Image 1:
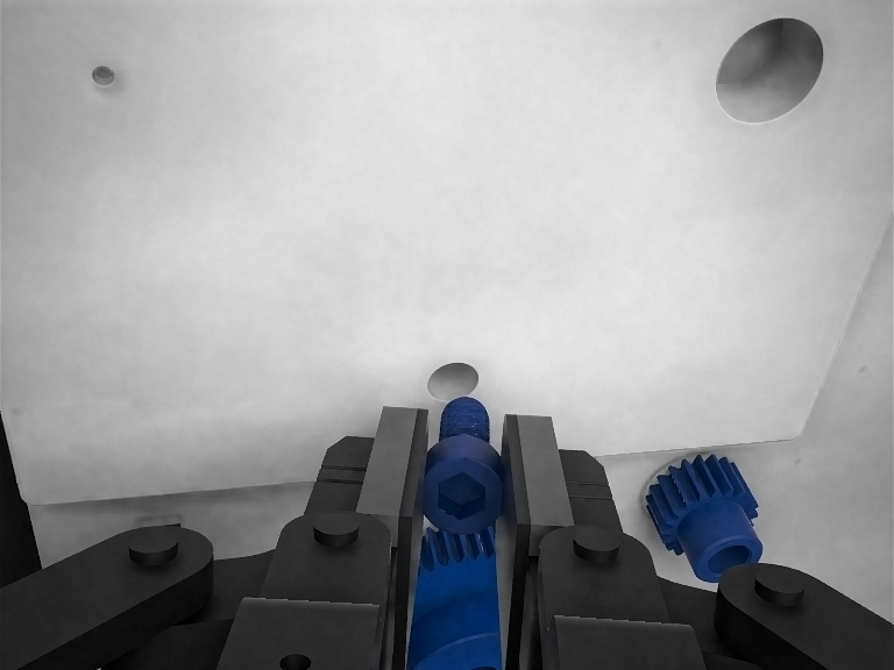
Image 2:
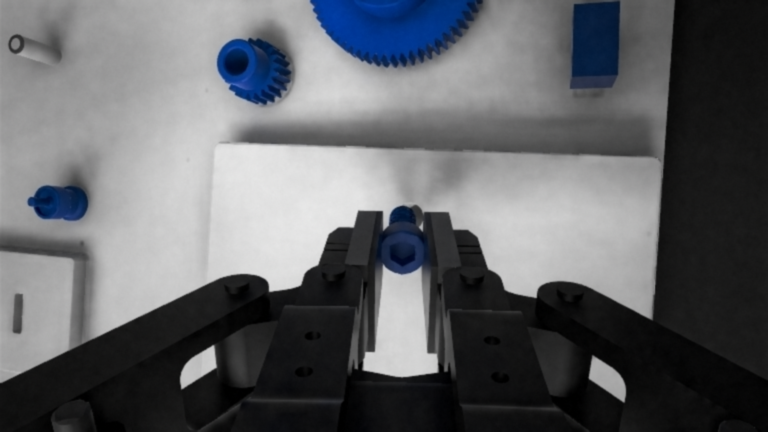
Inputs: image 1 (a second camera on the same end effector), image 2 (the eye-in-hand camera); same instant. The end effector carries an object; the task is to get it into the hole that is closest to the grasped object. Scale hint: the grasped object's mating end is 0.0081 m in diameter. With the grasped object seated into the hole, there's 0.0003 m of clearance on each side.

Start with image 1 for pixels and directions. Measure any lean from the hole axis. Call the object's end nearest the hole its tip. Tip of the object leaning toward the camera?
No
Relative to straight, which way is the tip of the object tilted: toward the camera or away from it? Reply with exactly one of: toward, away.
away
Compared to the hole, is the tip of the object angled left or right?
Right.
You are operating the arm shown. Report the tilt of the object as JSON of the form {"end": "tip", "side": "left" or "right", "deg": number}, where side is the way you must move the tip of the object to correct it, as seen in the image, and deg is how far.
{"end": "tip", "side": "left", "deg": 8}
